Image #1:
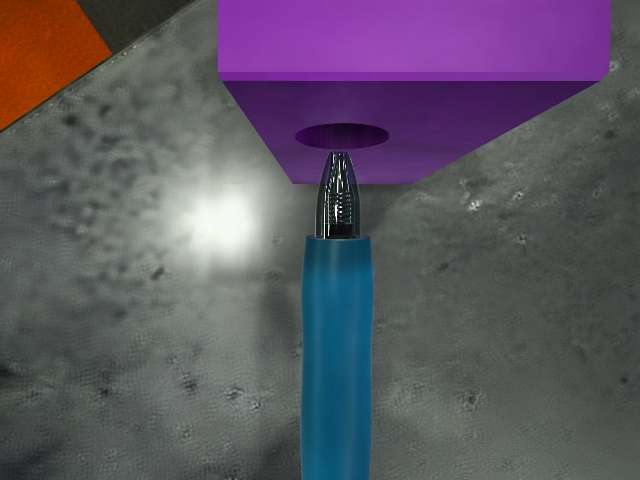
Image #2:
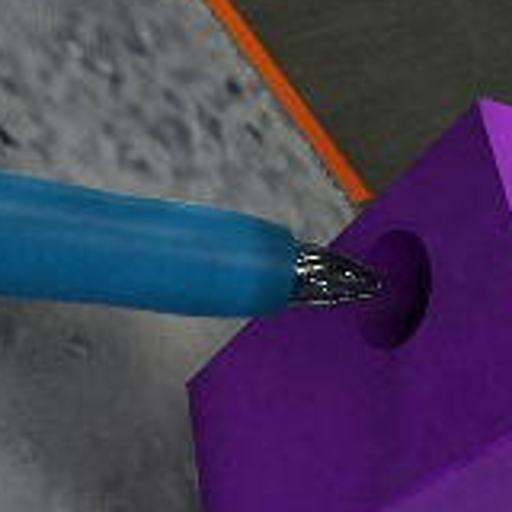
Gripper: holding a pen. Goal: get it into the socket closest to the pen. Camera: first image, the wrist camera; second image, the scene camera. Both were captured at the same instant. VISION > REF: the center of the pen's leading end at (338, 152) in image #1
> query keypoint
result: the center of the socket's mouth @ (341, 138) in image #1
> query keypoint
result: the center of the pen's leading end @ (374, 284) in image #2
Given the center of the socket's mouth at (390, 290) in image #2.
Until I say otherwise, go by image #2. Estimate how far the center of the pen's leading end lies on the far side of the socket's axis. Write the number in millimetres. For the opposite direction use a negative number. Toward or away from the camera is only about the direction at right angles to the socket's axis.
0.3

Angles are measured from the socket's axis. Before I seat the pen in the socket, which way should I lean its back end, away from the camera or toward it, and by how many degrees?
Toward the camera, by 4 degrees.
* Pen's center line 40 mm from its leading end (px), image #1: (337, 411)
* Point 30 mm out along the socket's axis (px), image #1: (339, 344)
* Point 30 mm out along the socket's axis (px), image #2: (137, 239)
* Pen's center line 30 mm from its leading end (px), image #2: (106, 249)
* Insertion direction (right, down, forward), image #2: [0.81, 0.10, 0.58]
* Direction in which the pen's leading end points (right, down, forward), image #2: [0.86, 0.05, 0.51]
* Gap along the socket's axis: 2.1 mm
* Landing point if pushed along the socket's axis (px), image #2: (389, 287)
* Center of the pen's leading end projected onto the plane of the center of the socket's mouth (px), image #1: (338, 138)

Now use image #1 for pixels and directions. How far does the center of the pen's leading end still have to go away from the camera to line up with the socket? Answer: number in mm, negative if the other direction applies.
-0.1
